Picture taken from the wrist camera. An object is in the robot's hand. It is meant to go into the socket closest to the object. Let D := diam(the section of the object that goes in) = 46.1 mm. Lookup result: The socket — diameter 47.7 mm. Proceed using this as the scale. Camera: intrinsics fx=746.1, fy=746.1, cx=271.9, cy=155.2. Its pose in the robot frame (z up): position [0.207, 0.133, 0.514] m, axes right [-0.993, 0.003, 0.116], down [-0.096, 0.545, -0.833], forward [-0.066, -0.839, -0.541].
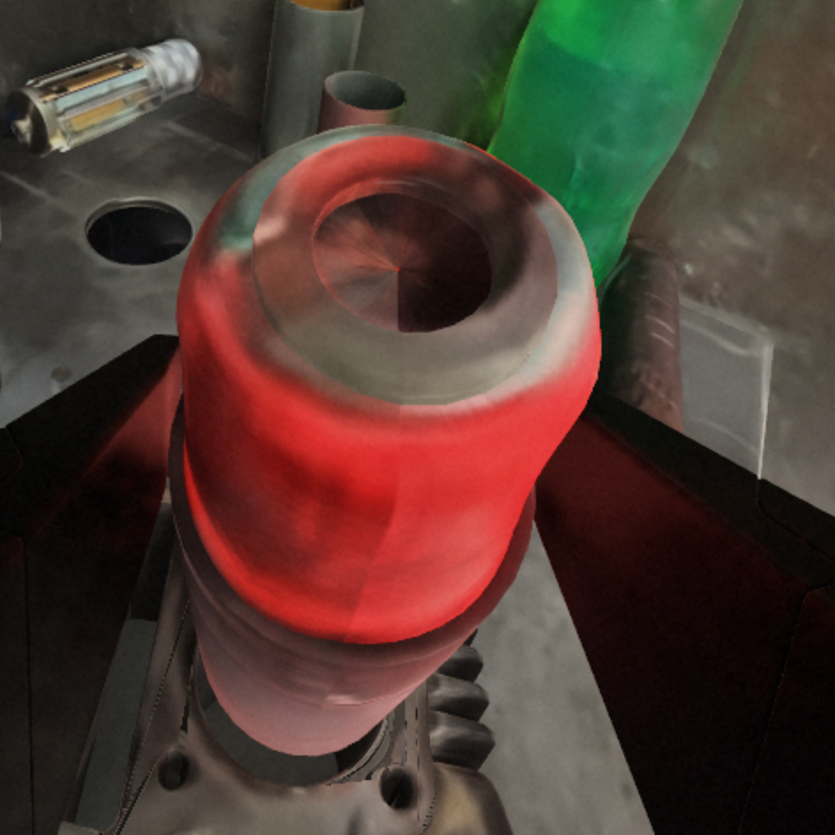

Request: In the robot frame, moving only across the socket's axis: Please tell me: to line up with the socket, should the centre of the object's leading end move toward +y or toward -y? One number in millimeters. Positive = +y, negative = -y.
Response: -5

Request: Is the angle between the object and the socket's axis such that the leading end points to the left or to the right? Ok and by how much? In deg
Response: 0°

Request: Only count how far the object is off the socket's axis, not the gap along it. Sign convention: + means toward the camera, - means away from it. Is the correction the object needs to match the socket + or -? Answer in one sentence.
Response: The correction is -.

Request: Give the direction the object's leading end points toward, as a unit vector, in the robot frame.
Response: [-0.08, -0.23, -0.97]

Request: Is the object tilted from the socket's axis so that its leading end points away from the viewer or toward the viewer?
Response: away

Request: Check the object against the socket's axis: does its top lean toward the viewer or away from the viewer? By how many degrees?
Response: toward, 14°

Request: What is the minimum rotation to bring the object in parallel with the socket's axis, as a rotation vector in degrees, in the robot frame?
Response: [13, -5, 0]

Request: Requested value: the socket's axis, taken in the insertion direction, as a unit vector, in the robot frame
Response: [0.00, 0.00, -1.00]

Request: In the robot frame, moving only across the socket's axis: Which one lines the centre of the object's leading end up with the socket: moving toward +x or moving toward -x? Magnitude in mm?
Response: -x, 2 mm
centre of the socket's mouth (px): [291, 664]
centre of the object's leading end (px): [303, 623]
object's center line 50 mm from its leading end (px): [321, 555]
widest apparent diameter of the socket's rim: 218 px
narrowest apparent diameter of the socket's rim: 188 px
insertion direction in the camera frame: [-0.12, 0.83, 0.54]
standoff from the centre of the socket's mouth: 31 mm
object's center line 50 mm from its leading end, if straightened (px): [340, 490]
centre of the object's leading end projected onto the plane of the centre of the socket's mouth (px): [285, 686]
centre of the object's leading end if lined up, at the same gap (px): [309, 601]
